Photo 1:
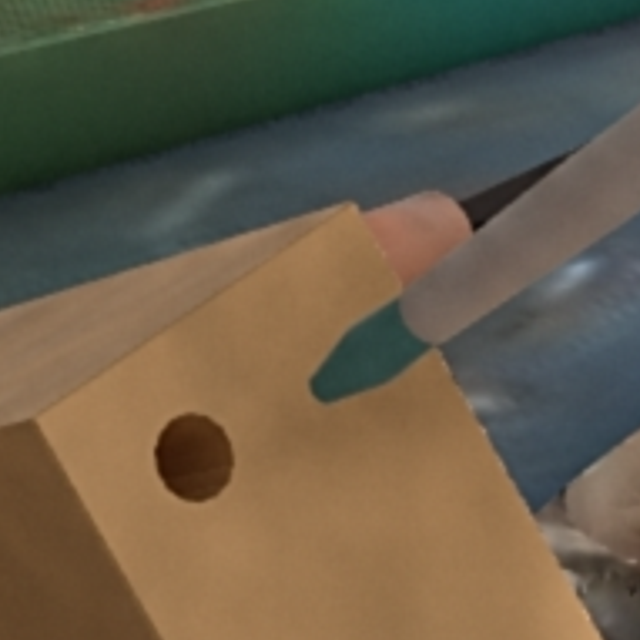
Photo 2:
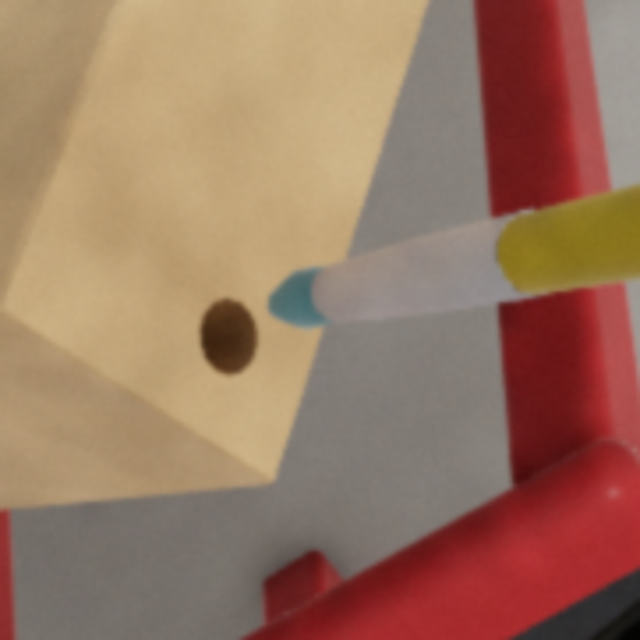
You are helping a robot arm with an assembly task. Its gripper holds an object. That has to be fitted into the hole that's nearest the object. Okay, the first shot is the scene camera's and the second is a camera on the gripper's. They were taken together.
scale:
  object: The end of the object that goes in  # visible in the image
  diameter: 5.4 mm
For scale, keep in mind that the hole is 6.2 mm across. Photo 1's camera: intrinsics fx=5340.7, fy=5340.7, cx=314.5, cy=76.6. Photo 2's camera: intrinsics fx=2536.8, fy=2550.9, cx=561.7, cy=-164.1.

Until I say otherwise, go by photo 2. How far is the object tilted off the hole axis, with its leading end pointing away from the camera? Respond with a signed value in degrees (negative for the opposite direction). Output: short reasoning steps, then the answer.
If it were straight, the object would be seen about 42° from end-on
It's seen about 22° from end-on
Its back end leans 42 - 22 = 20° nearer to the camera, so its leading end points further from the camera
Answer: 20

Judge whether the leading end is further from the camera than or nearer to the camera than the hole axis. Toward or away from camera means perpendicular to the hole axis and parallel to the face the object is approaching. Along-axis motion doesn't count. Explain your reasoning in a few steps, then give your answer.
Photo 2: leading end at [278, 304], hole at [229, 336]
Photo 1: leading end at [318, 392], hole at [194, 457]
Let g be the gap along the axis, d the offset away from photo 2's camera, and s the offset downward in photo 2
s ≈ -1.9 mm
In photo 2 it looks 4.1 mm out along the axis: 0.66 g + 0.75 d + 0.01 s = 4.1
In photo 1 it looks 9.1 mm out along the axis: 0.49 g - 0.53 d - 0.69 s = 9.1
Solving: g = 11.2 mm, d = -4.4 mm
Answer: nearer
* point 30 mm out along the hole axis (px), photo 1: [417, 403]
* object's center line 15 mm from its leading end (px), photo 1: [452, 294]
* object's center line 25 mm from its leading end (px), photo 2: [410, 277]
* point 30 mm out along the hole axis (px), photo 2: [492, 296]
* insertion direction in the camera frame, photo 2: [-0.74, 0.22, 0.63]
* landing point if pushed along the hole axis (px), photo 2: [185, 319]
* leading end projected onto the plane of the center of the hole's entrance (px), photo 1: [237, 412]

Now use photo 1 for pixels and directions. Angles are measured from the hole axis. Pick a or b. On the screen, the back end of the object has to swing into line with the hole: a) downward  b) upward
a
